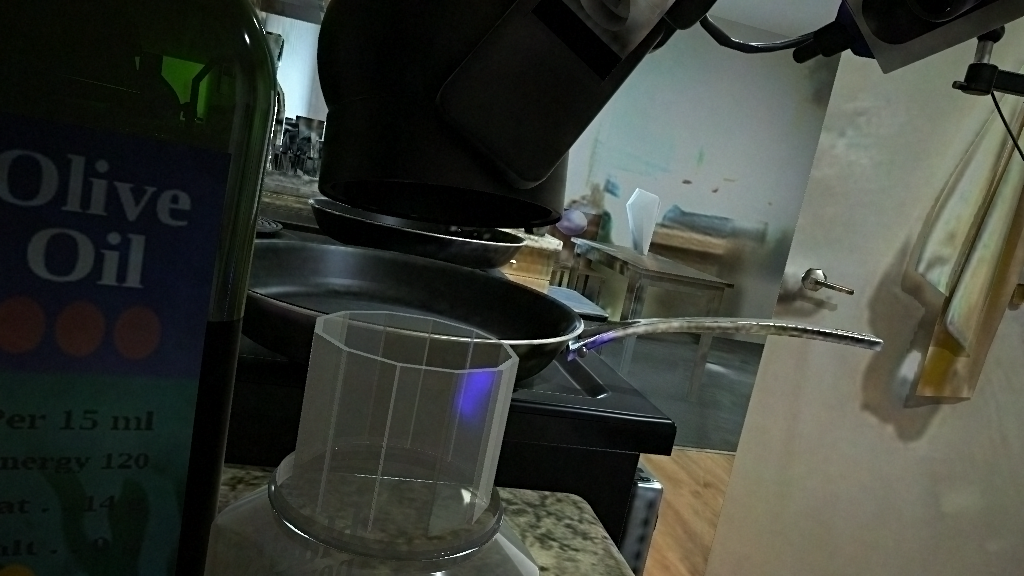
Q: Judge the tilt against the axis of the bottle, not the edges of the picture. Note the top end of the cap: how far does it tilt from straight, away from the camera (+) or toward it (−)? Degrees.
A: 13°
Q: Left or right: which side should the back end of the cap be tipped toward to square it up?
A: Right
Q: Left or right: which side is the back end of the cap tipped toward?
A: Left
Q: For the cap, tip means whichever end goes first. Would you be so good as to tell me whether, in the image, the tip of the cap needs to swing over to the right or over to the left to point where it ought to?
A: It needs to swing 4° over to the left.
